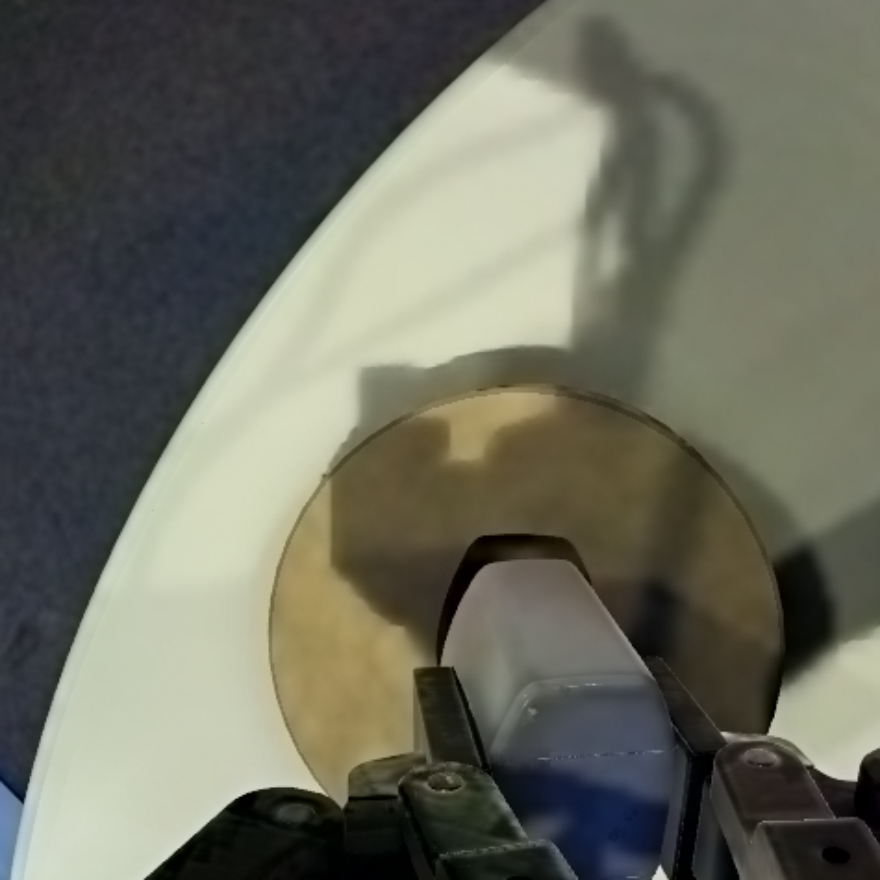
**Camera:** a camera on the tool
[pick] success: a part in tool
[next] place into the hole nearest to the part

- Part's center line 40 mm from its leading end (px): (574,817)
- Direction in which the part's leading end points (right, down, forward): [0.01, -0.41, 0.91]
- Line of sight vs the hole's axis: 17°
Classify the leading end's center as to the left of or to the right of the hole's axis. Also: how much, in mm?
Right, 1.5 mm
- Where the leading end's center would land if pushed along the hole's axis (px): (532,644)
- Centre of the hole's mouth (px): (520,657)
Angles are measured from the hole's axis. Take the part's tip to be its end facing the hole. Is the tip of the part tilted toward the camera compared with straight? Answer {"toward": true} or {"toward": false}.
{"toward": true}
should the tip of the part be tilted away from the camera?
yes
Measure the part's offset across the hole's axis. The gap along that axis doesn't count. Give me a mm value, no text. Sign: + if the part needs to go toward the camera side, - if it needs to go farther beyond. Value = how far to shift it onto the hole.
-3.3
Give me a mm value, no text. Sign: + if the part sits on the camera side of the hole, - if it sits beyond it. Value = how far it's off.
3.3
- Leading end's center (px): (521,680)
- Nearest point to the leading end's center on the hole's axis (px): (508,694)
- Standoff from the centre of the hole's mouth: 22.8 mm
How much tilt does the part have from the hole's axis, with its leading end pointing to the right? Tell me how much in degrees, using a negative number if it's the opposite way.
-19
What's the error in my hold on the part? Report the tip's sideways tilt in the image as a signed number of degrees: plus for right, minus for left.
-19°
